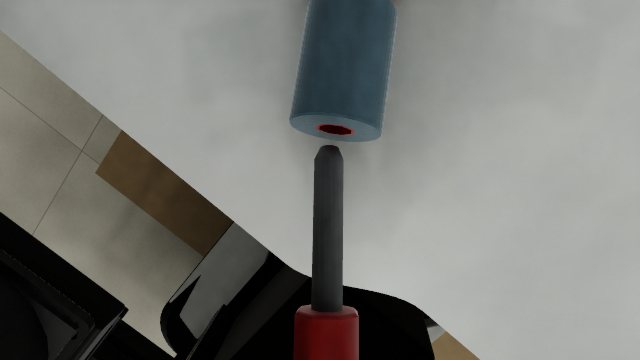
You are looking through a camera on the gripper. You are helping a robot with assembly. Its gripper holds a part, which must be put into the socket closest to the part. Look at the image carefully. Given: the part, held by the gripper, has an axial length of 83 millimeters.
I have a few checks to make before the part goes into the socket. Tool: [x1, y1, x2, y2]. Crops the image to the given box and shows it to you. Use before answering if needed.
[240, 100, 400, 260]
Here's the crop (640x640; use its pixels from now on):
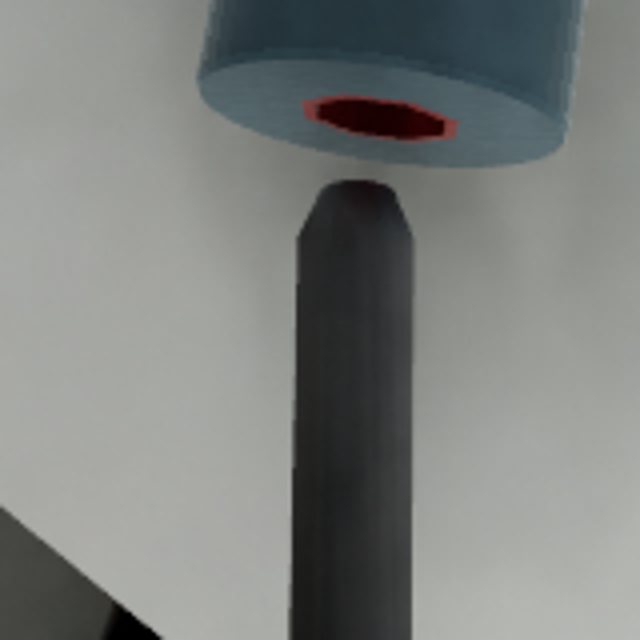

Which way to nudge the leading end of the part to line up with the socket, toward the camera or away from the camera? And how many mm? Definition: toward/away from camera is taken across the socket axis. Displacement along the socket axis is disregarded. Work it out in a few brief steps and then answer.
Leading end at [357, 188], socket at [379, 119]
Gap along the axis ≈ 4.1 mm
Pushed straight in, it lands at [365, 131]
Its miss has a component of 13.8 px away from the camera
Scale that way ≈ 3.64 px/mm
Offset = 13.8 / 3.64 = 3.8 mm
Final answer: toward, 3.8 mm

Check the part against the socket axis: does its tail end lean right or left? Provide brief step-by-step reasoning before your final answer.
Leading end at [357, 188]
20 mm back along its center line: [353, 475]
If it were straight, that would be at [314, 472]
The difference has a component of 38.2 px right
At about 14.7 px/mm, that's 38.2 / 14.7 = 2.6 mm
Its tail end leans asin(2.6 / 20) = 7° that way, so its leading end points left
Final answer: right
